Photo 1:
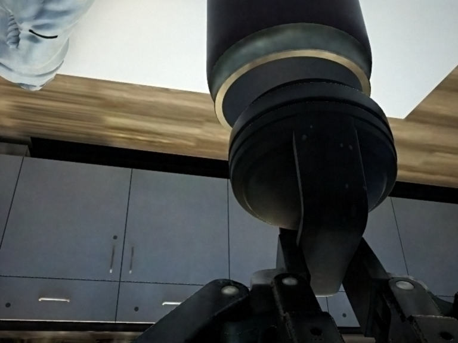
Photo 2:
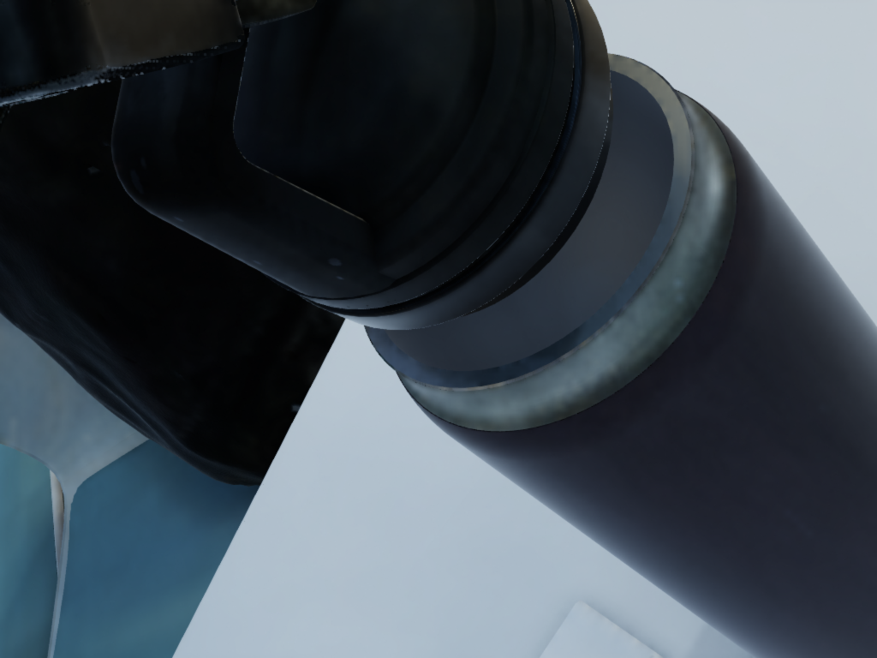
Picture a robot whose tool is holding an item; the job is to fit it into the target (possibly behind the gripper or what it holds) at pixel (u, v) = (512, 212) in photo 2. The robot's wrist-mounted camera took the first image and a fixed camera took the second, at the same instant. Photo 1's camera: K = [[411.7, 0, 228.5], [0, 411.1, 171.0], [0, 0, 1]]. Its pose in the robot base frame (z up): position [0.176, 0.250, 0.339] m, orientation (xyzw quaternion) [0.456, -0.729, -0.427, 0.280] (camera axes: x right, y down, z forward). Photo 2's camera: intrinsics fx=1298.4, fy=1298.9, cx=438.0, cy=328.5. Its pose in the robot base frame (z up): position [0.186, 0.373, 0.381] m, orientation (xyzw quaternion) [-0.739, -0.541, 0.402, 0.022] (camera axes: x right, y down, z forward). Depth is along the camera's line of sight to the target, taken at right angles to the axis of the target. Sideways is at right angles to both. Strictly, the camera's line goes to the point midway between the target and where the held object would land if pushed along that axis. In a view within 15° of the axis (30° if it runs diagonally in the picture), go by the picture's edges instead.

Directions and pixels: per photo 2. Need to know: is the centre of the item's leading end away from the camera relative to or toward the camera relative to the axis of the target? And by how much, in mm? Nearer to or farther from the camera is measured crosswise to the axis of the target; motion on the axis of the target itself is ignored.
away, 9.8 mm

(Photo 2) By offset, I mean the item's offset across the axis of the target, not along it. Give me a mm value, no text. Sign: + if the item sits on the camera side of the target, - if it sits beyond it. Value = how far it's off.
-9.8

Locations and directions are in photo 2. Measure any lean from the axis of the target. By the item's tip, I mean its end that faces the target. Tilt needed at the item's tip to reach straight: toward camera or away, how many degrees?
Toward, 11°

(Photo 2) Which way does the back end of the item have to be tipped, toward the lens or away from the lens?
Away from the lens

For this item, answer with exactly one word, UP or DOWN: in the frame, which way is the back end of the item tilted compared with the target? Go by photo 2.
DOWN

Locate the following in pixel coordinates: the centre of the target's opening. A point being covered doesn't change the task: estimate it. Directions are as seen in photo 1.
[291, 106]

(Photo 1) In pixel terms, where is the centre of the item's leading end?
[305, 135]

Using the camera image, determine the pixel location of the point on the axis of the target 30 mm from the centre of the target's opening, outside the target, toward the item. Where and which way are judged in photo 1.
[296, 157]

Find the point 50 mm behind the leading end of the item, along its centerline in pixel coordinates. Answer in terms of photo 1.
[316, 216]

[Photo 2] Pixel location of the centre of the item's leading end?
[455, 150]

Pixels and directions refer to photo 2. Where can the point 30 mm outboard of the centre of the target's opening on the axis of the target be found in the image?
[425, 125]

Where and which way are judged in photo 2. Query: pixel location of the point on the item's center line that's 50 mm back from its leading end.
[285, 40]

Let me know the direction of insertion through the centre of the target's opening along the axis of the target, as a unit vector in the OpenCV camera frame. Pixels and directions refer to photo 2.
[0.57, 0.47, 0.68]

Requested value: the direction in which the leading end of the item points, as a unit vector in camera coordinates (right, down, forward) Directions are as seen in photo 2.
[0.57, 0.26, 0.78]

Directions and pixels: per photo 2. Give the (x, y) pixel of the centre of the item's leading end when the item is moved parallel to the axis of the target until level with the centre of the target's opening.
[492, 187]

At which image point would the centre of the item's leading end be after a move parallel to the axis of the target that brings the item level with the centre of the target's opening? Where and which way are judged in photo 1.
[303, 113]
